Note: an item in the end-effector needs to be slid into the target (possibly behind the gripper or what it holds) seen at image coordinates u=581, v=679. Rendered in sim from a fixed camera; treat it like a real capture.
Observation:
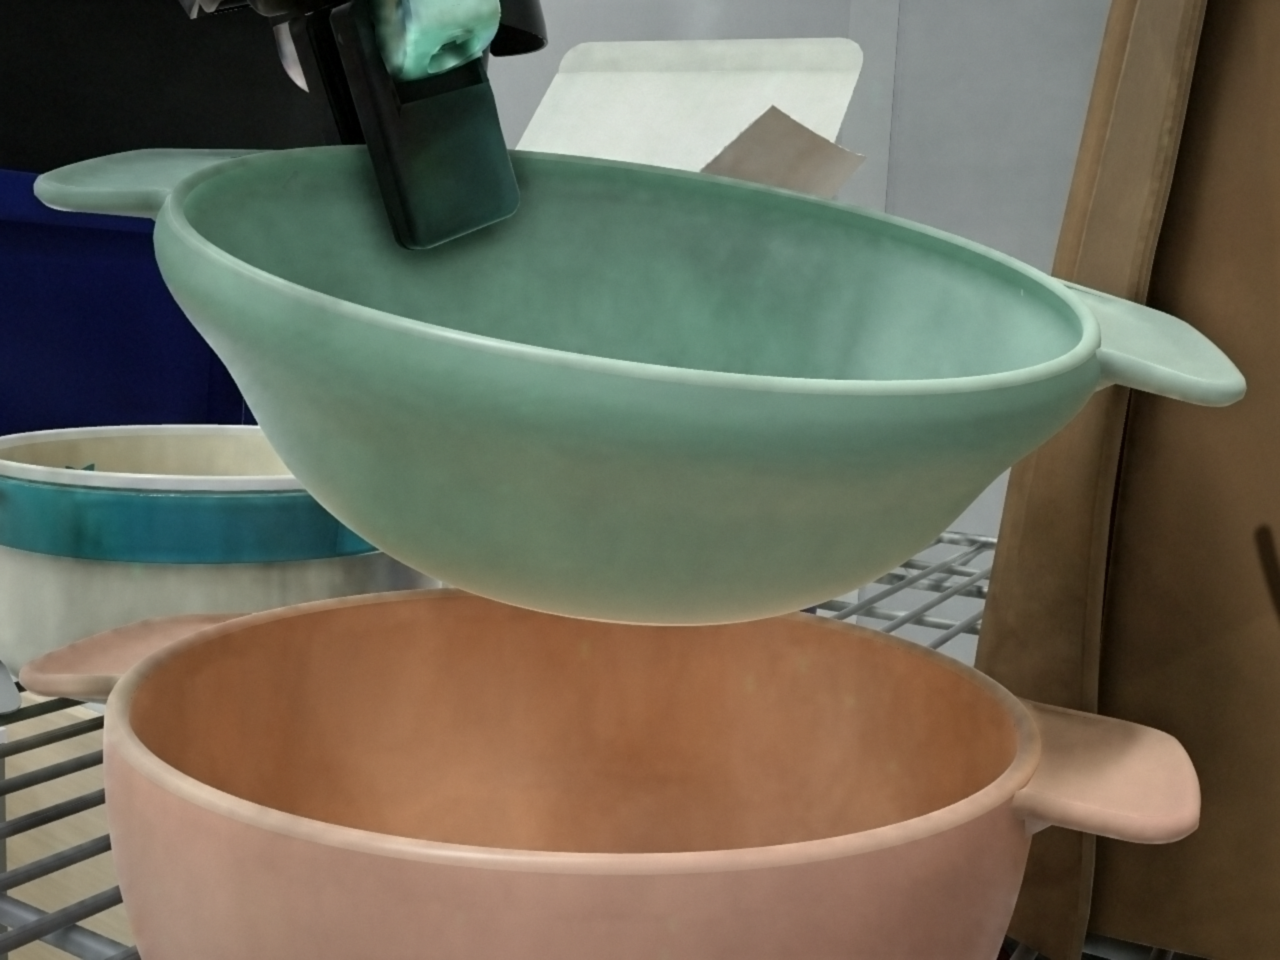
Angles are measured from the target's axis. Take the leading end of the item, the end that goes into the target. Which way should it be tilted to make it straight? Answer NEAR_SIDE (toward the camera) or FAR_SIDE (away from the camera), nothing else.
NEAR_SIDE
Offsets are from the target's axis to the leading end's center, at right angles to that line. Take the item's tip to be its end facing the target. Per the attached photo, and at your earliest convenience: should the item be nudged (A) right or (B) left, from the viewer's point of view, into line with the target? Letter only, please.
B
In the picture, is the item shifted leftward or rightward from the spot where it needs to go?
It's shifted rightward.
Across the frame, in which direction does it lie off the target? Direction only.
right
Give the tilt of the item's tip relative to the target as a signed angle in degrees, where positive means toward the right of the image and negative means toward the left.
-5°
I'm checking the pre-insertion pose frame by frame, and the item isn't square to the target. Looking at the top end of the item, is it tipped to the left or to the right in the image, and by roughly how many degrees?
To the right, about 5°
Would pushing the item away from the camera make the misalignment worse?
Yes
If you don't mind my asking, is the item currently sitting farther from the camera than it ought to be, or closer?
farther
